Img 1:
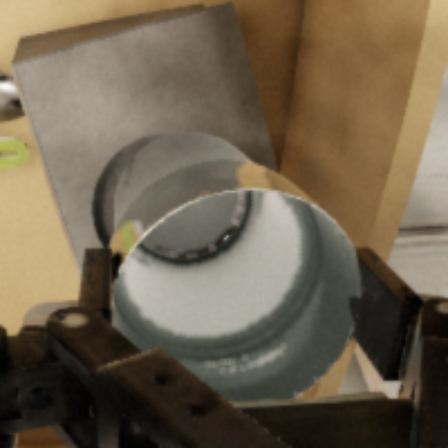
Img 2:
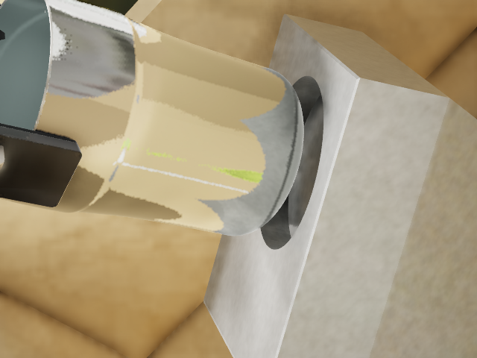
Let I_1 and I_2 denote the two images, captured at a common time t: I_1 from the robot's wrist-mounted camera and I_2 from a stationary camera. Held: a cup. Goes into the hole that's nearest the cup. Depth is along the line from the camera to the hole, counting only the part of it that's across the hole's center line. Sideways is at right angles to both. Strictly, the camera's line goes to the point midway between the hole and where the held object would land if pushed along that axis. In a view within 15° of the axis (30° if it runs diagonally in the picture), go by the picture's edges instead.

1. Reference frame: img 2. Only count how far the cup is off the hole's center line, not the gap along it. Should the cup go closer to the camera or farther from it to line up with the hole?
Closer

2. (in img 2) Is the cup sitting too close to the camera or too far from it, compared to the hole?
Too far

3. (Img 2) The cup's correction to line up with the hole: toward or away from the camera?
Toward

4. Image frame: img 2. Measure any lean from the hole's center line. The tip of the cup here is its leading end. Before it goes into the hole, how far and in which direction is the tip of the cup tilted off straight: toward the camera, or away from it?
13° away from the camera

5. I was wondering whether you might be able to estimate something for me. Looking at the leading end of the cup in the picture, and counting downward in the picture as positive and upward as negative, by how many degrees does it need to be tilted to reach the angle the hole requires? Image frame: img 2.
-2°

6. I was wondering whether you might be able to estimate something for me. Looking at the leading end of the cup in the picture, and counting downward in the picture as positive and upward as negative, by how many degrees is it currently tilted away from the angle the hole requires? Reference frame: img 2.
+2°

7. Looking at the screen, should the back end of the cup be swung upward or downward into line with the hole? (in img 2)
downward
